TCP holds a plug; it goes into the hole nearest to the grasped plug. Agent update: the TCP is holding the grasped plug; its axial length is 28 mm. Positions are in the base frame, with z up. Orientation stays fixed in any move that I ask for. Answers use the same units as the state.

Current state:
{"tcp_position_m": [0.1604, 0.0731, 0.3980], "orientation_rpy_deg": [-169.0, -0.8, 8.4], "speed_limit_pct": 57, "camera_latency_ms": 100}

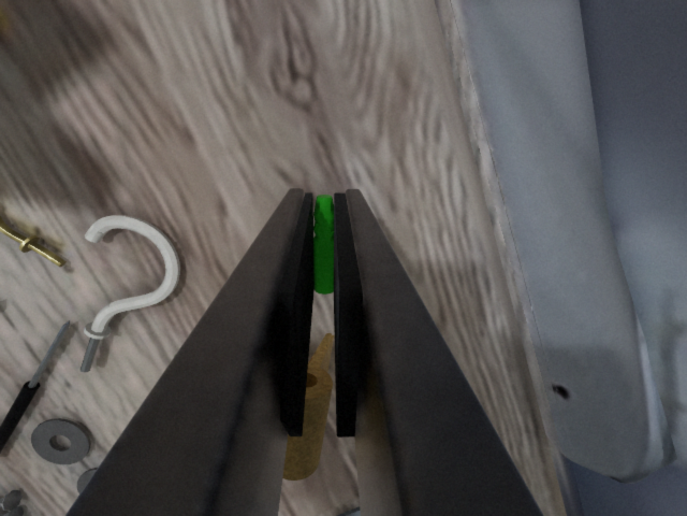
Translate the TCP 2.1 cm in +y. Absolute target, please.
[0.1604, 0.0941, 0.3980]
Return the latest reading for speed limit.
57%
